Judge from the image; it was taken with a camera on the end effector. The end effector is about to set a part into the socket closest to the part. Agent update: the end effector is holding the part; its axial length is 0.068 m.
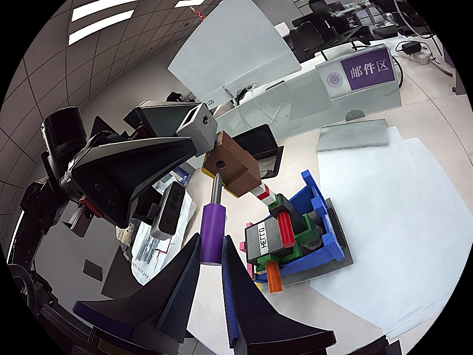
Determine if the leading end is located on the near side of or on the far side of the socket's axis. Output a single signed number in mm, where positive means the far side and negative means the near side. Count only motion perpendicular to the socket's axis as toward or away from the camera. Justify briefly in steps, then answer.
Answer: Leading end at [218, 174], socket at [220, 164]
Gap along the axis ≈ 6.6 mm
Pushed straight in, it lands at [219, 169]
Its miss has a component of 4.3 px to the far side
Scale that way ≈ 0.97 px/mm
Offset = 4.3 / 0.97 = 4.4 mm
Answer: 4.4
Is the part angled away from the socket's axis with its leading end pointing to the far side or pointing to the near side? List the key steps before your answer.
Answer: Leading end at [218, 174]
50 mm back along its center line: [212, 236]
If it were straight, that would be at [214, 230]
The difference has a component of 7.1 px to the far side
At about 0.78 px/mm, that's 7.1 / 0.78 = 9.1 mm
Its tail end leans asin(9.1 / 50) = 10° that way, so its leading end points to the near side
Answer: near side
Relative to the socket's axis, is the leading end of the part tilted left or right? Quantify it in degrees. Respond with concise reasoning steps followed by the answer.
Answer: Leading end at [218, 174]
50 mm back along its center line: [212, 236]
If it were straight, that would be at [214, 230]
The difference has a component of 1.5 px left
At about 1.64 px/mm, that's 1.5 / 1.64 = 0.9 mm
Its tail end leans asin(0.9 / 50) = 1° that way, so its leading end points right
Answer: 1° right
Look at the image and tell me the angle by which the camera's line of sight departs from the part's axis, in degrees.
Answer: 52
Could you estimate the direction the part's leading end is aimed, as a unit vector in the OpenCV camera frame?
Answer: [0.02, -0.79, 0.61]
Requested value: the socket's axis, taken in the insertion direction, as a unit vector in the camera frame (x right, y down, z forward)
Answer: [-0.02, -0.67, 0.74]
